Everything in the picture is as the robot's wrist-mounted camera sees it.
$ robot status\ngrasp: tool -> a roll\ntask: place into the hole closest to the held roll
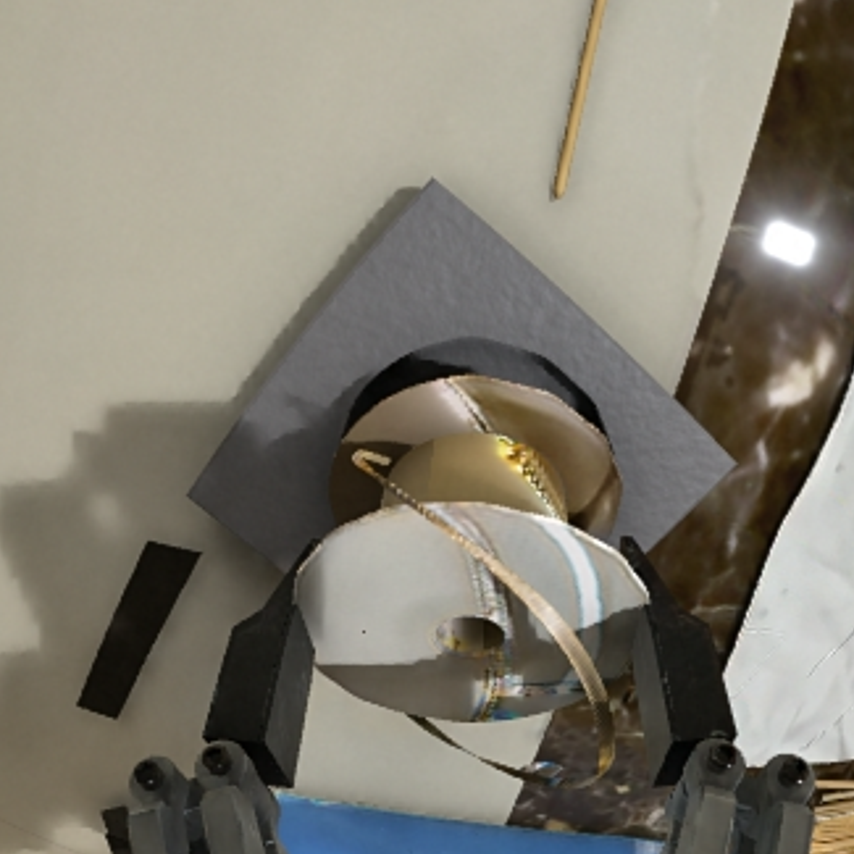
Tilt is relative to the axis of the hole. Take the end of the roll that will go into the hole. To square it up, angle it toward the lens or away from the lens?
Away from the lens
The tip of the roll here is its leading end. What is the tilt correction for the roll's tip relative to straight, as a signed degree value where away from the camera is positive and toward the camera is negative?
+20°
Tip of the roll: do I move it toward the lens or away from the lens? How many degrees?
Away from the lens, 20°
